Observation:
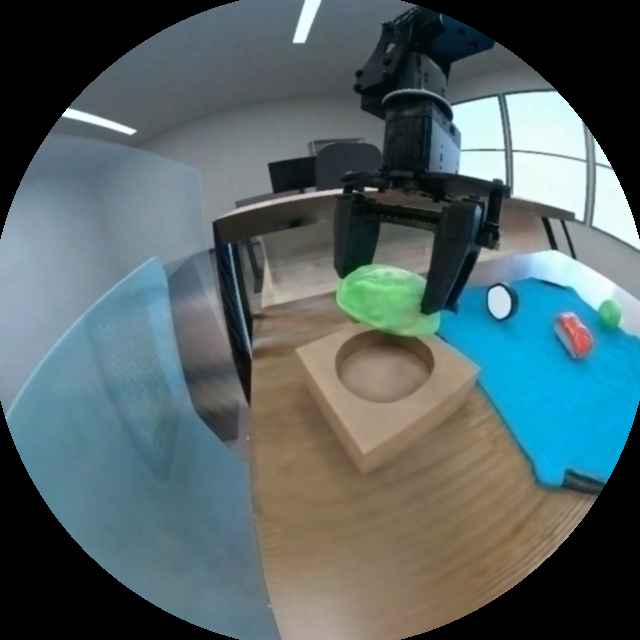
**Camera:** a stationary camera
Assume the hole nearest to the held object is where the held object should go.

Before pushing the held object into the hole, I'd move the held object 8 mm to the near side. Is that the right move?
No. Swing the held object's back end 16 deg left and 17 deg to the near side, pivoting on its leading end. Then make that move, and push it straight in.
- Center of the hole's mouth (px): (384,359)
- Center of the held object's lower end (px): (386,314)
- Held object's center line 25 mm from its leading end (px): (398,272)
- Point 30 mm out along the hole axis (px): (386,320)
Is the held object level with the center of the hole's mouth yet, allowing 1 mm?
No
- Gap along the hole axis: 29 mm
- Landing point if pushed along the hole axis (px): (385,350)
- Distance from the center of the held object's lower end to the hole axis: 8 mm
